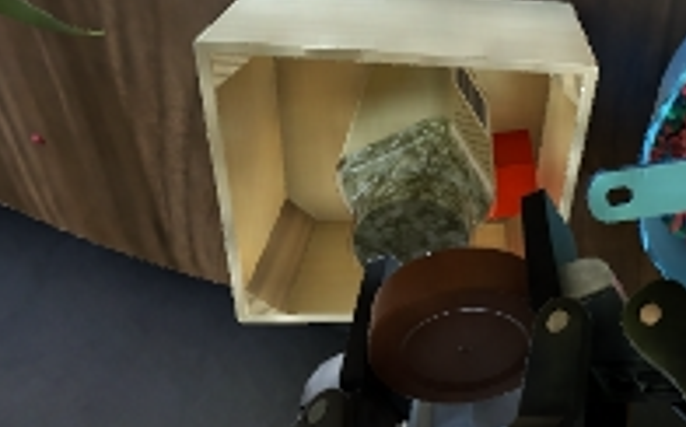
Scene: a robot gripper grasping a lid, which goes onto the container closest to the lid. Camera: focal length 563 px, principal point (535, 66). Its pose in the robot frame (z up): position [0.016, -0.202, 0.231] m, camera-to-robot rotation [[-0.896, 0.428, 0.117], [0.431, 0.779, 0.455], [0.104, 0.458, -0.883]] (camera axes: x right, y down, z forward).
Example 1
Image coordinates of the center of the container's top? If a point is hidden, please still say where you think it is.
(411, 247)
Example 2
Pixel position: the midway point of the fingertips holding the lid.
(472, 242)
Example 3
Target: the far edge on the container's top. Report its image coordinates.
(410, 292)
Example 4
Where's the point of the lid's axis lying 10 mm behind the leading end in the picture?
(465, 345)
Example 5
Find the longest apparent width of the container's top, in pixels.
125 px
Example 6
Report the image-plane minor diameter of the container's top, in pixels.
92 px
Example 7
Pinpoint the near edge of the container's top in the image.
(413, 198)
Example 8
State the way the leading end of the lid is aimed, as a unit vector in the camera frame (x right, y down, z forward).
[-0.12, -0.51, 0.85]
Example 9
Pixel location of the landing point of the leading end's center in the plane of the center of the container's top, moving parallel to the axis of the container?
(465, 228)
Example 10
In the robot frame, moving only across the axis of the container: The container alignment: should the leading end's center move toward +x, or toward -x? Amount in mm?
+x, 16.9 mm
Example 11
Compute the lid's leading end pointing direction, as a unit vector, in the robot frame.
[-0.01, -0.06, -1.00]
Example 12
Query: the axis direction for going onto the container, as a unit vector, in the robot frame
[0.00, 0.00, -1.00]
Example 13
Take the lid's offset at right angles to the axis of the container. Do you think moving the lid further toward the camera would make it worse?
Yes
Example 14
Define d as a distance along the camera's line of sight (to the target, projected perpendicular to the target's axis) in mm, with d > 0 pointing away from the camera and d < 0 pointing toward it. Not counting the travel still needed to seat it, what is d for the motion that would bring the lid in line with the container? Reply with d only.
7.7
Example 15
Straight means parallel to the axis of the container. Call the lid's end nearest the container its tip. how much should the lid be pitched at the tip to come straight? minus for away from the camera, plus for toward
-3°
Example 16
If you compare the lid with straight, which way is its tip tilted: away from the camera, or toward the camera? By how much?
Toward the camera, 3 degrees
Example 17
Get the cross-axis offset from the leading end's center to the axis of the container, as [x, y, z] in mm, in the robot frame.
[16.9, -1.8, 0.0]
